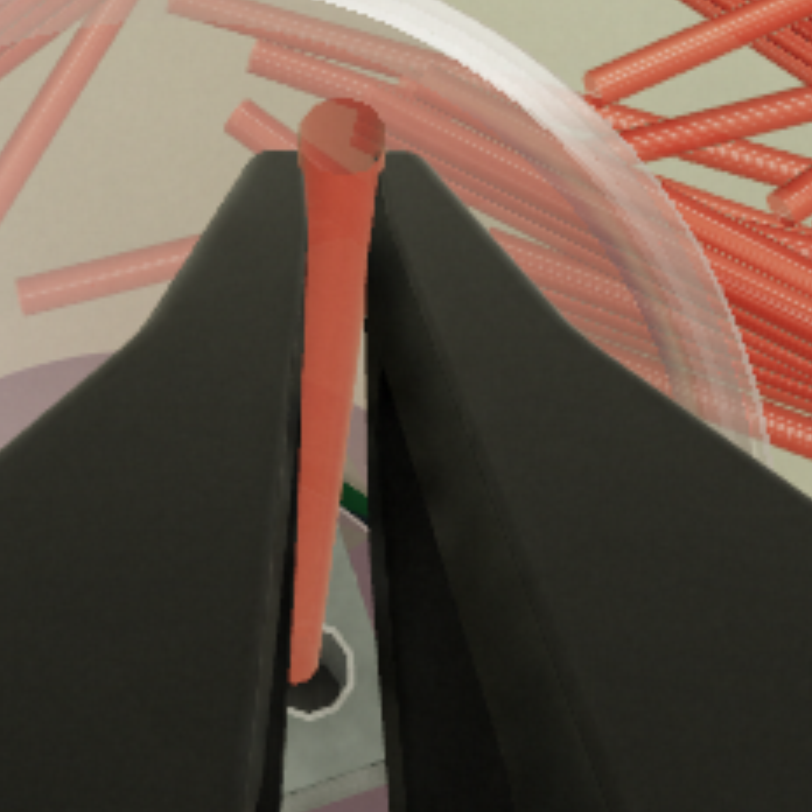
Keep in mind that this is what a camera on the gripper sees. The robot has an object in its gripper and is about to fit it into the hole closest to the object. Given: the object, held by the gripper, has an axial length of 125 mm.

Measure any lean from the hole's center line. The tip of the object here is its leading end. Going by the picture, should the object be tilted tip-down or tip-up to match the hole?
tip-up
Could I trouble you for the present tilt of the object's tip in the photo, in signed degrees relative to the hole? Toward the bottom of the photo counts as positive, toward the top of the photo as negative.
+5°
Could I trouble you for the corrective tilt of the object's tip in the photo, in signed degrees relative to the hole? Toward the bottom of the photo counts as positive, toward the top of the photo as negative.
-5°
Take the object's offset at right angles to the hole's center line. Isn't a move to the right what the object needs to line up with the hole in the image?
Yes
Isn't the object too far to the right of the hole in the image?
No
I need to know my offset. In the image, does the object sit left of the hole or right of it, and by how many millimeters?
Left of it, 1.7 mm
